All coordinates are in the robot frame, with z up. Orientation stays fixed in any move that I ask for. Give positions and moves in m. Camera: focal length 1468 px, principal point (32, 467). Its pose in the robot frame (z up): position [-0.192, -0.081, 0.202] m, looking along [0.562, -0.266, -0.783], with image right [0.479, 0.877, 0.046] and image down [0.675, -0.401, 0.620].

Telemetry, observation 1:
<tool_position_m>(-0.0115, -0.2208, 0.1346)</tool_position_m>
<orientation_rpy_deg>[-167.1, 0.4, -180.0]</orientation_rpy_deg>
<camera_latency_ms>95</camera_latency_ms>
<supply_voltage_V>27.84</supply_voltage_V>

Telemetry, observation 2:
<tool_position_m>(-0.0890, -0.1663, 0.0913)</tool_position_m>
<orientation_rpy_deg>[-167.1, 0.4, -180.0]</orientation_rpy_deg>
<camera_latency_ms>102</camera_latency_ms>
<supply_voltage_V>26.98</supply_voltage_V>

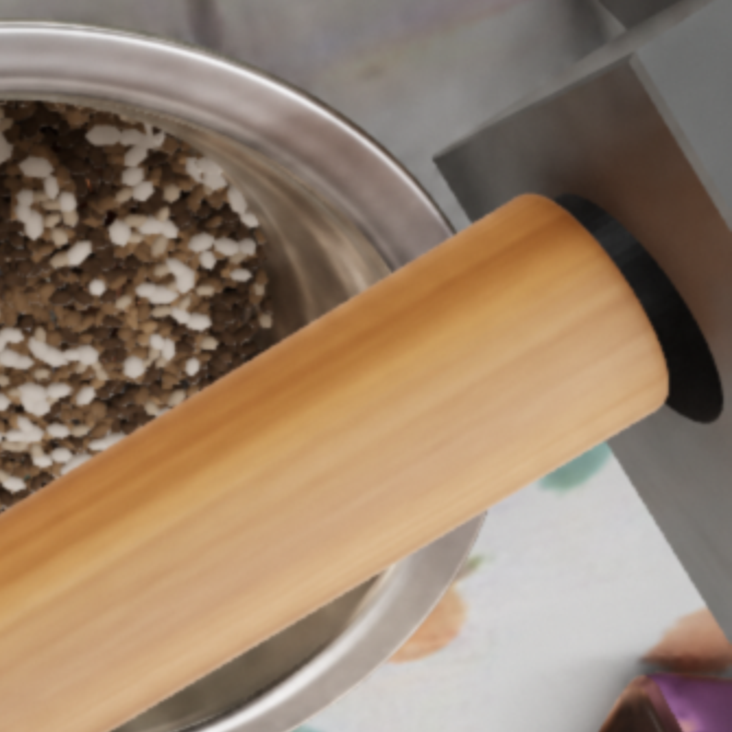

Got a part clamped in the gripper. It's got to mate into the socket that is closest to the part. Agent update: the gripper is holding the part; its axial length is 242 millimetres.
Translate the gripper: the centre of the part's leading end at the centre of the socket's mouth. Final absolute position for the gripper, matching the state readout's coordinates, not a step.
(-0.0876, -0.1637, 0.0939)
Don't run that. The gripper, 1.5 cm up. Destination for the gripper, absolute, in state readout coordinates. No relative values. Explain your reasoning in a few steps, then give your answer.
Now at (-0.0890, -0.1663, 0.0913)
Move by (0.0000, 0.0000, 0.0150)
x: -0.0890 + 0.0000 = -0.0890
y: -0.1663 + 0.0000 = -0.1663
z: 0.0913 + 0.0150 = 0.1063
Answer: (-0.0890, -0.1663, 0.1063)
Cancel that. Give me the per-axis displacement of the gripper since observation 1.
(-0.0775, 0.0545, -0.0433)
